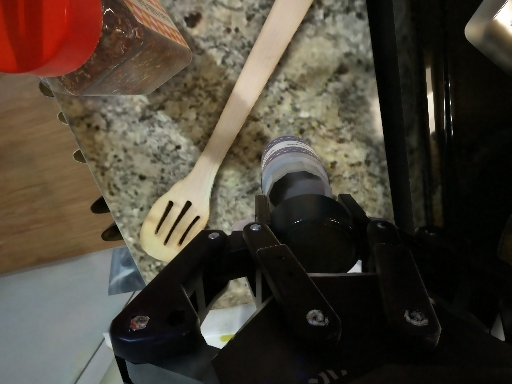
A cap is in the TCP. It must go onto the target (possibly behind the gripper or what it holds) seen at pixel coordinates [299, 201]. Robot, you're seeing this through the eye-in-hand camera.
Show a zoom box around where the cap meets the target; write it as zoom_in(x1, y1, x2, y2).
zoom_in(200, 140, 380, 320)
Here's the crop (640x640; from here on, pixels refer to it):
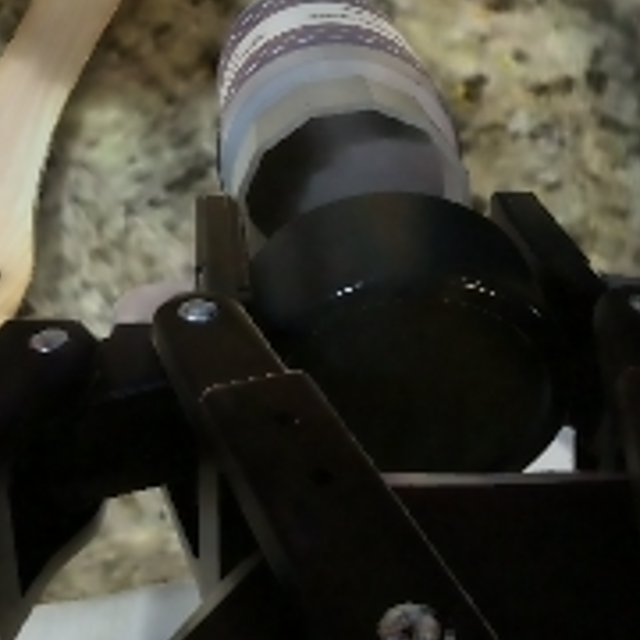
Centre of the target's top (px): (352, 217)
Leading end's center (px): (379, 308)
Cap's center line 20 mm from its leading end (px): (405, 402)
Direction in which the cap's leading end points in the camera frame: [-0.02, -0.53, 0.85]
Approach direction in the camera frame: [0.03, -0.34, 0.94]
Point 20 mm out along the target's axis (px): (367, 268)
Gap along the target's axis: 13.8 mm
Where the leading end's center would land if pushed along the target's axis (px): (368, 270)
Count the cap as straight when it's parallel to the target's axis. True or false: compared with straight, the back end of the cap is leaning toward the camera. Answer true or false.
false
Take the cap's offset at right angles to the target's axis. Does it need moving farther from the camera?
No.
